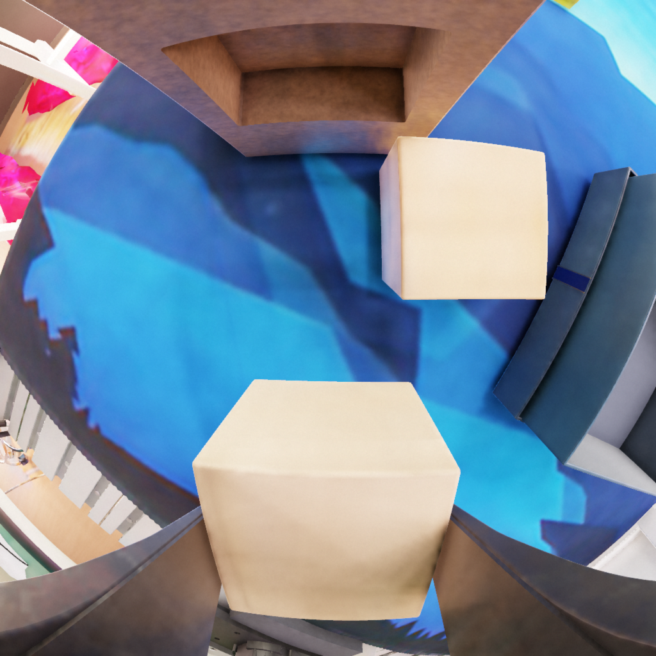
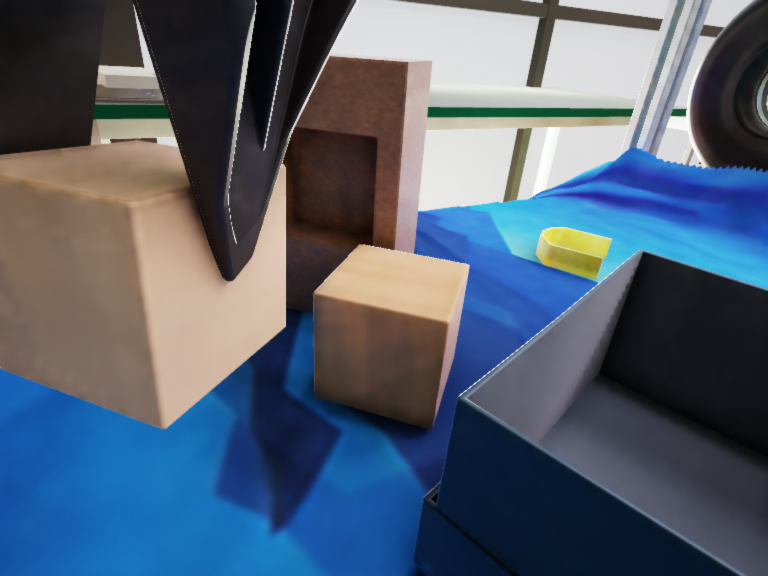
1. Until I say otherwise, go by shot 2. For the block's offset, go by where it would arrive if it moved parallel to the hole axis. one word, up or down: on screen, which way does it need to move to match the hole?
down
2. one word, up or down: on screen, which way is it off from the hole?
up
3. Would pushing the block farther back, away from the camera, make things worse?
No
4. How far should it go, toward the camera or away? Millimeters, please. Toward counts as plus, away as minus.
-9.1 mm
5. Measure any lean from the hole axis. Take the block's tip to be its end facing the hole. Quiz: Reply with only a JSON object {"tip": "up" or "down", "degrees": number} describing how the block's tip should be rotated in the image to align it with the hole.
{"tip": "up", "degrees": 4}
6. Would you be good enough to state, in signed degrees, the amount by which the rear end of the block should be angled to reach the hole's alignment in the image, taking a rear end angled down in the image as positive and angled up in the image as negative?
+4°
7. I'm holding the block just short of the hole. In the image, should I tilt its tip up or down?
Up
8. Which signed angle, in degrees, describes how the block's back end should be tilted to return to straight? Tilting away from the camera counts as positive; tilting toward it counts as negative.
+2°
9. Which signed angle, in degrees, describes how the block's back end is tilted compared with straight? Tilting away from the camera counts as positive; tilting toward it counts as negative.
-2°
